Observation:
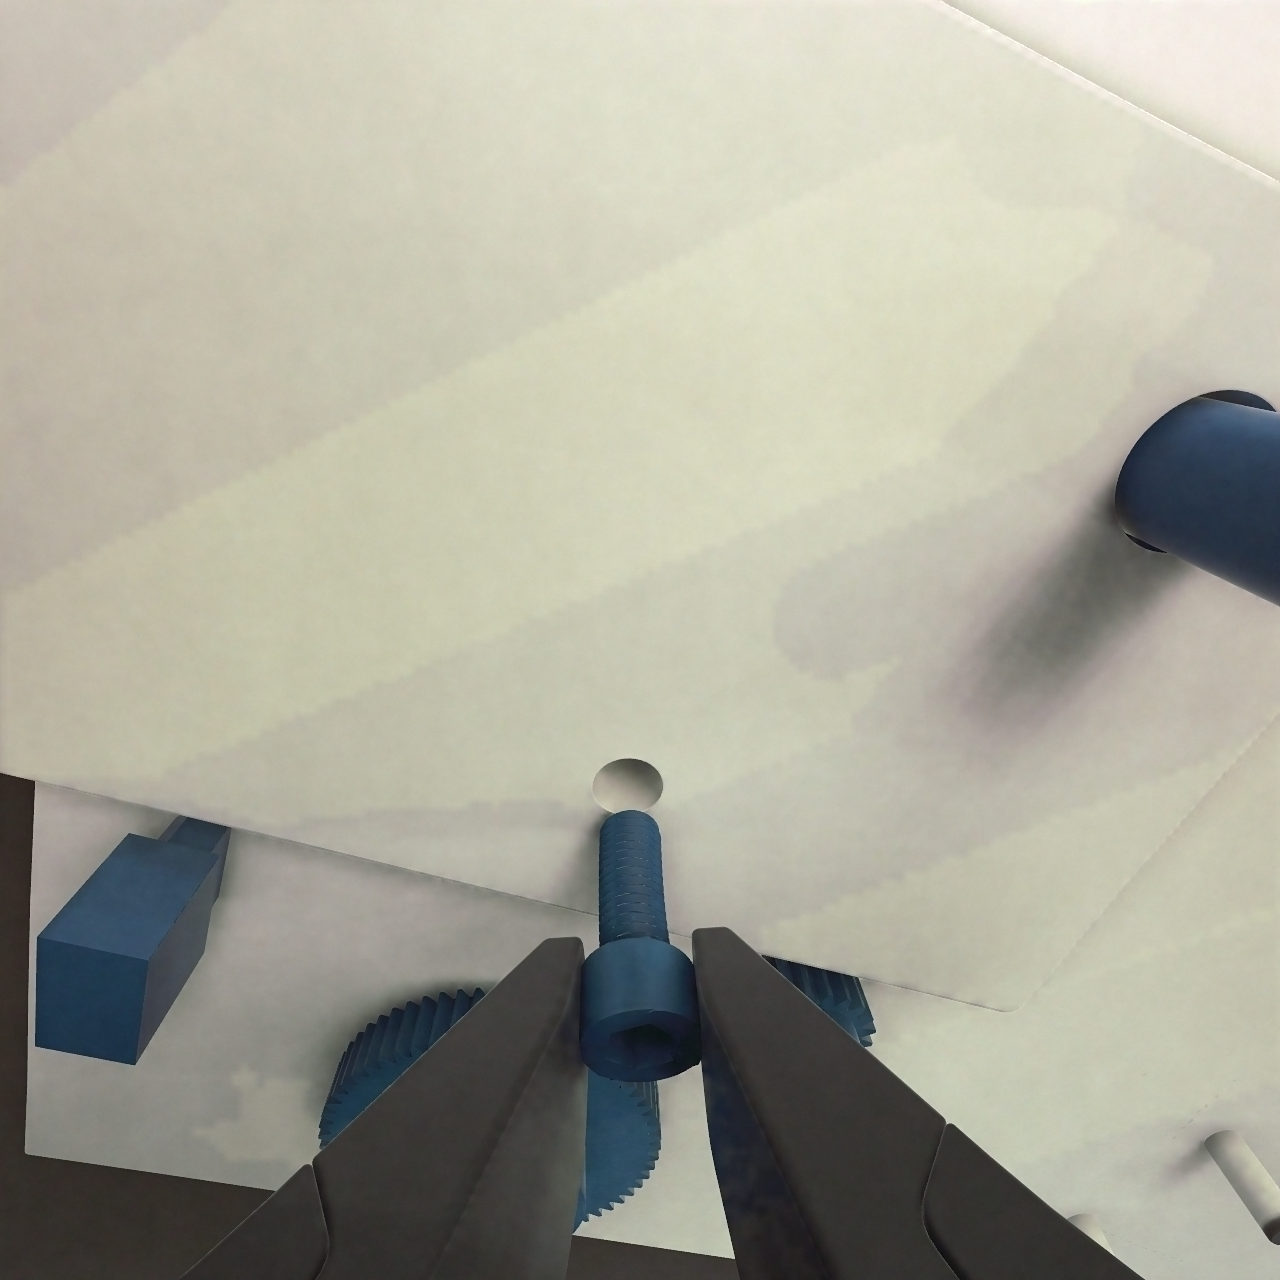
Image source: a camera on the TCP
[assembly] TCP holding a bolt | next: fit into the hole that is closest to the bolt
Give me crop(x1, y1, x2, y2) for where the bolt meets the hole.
crop(380, 660, 820, 1100)
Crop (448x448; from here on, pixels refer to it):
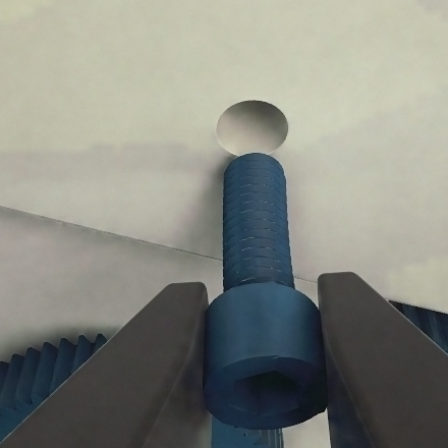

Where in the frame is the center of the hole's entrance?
(252, 130)

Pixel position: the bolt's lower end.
(254, 175)

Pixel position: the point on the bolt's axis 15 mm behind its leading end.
(259, 277)

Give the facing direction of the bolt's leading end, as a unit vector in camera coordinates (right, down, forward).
[-0.05, -0.51, 0.86]

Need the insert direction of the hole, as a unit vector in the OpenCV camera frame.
[-0.04, -0.45, 0.89]

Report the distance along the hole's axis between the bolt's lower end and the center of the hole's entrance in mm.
2.1 mm

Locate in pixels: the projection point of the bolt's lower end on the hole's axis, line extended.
(252, 141)

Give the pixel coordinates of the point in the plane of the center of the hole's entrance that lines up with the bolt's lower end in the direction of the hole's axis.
(254, 164)

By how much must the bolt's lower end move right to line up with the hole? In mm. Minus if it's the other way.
0.0

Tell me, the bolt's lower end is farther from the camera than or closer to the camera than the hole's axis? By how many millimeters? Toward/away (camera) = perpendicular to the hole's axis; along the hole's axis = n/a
5.5 mm farther

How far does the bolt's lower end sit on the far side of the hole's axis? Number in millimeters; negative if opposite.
+5.5

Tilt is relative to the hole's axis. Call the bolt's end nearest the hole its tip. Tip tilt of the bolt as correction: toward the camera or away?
As correction, the tip should be tilted 4° away from the camera.

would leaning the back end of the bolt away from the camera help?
no
